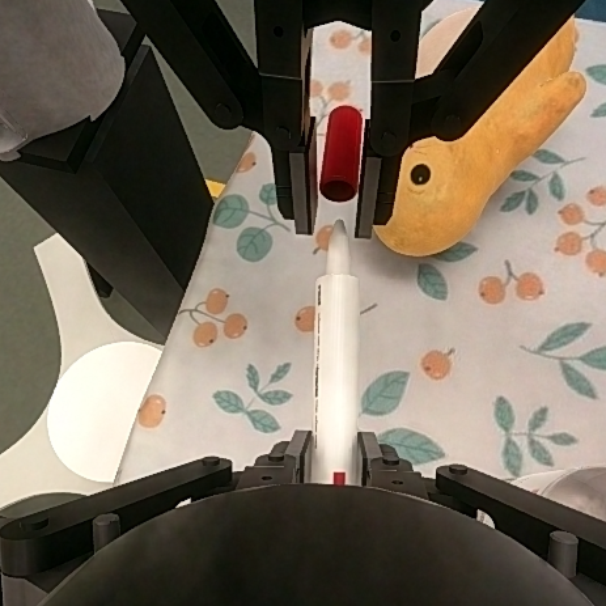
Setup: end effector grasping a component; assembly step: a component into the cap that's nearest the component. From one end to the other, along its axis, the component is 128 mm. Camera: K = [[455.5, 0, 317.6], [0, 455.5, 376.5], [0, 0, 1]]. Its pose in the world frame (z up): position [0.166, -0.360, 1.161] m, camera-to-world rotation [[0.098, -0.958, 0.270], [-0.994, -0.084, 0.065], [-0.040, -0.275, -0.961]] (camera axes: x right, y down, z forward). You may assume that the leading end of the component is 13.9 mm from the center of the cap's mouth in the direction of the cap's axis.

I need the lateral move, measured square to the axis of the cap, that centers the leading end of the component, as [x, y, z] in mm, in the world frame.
[0.0, 1.7, 0.0]
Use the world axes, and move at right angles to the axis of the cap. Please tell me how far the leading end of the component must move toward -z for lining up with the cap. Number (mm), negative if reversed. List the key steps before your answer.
Move to the right ≈ -1.7 mm, along [0.00, -1.00, -0.06]
Move away from the viewer ≈ 0.1 mm, along [0.01, 0.06, -1.00]
z: -1.7 × -0.06 + 0.1 × -1.0 = 0.0 mm
Answer: 0.0
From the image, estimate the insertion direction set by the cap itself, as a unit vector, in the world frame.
[1.00, 0.00, 0.01]
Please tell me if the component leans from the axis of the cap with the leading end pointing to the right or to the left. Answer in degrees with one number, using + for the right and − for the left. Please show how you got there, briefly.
Leading end at (339, 220)
50 mm back along its center line: (336, 340)
If it were straight, that would be at (328, 334)
The difference has a component of 9.3 px to the right
At about 2.58 px/mm, that's 9.3 / 2.58 = 3.6 mm
Its tail end leans asin(3.6 / 50) = 4° that way, so its leading end points to the left
Answer: -4
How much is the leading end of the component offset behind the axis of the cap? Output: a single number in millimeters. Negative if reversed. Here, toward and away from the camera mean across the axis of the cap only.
-0.1
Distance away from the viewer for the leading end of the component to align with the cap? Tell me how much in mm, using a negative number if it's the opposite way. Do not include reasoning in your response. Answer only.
0.1
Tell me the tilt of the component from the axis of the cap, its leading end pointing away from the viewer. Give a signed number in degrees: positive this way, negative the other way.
-7
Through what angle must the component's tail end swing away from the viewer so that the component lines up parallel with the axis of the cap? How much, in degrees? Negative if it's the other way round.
-7
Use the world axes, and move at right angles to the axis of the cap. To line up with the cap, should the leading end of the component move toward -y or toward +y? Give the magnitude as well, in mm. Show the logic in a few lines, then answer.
Move to the right ≈ -1.7 mm, along [0.00, -1.00, -0.06]
Move away from the viewer ≈ 0.1 mm, along [0.01, 0.06, -1.00]
y: -1.7 × -1.0 + 0.1 × 0.06 = 1.7 mm
Answer: +y, 1.7 mm
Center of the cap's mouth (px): (338, 191)
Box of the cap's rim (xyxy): [322, 180, 354, 202]
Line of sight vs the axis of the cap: 52°
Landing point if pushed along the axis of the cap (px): (342, 191)
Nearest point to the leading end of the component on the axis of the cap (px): (335, 220)
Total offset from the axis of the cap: 1.7 mm
